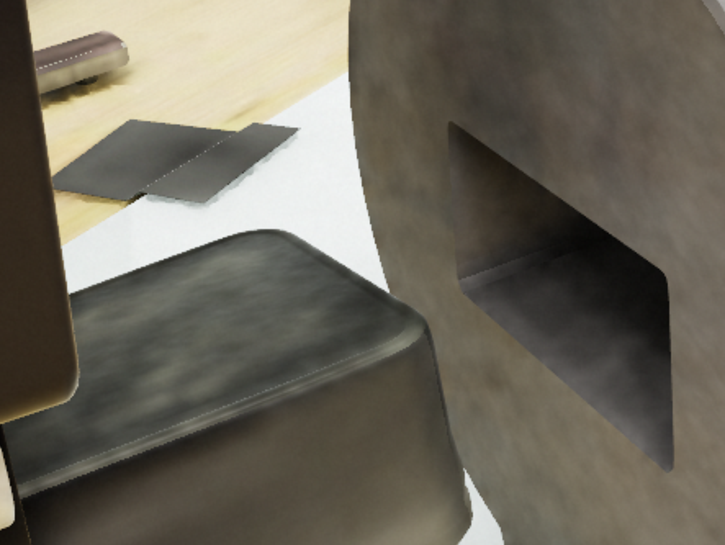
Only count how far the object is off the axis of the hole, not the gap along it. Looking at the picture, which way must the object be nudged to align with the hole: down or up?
Up
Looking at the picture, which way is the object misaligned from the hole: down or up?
Down
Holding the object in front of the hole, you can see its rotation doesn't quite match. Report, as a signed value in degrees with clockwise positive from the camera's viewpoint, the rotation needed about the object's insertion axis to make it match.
+9.7 degrees
